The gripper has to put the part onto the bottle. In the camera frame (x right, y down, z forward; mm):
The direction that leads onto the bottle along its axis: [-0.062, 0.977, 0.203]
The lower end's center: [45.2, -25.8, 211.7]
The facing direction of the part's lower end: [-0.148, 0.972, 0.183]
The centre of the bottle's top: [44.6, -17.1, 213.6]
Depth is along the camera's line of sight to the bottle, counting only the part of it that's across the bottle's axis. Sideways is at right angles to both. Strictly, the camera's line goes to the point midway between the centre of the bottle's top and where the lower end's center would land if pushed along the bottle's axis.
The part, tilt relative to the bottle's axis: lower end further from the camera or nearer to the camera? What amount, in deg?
2.1° nearer
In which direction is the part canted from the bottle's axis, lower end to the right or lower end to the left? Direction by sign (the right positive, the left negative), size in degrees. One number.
-4.6
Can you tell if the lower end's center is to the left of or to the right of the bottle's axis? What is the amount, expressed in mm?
0 mm
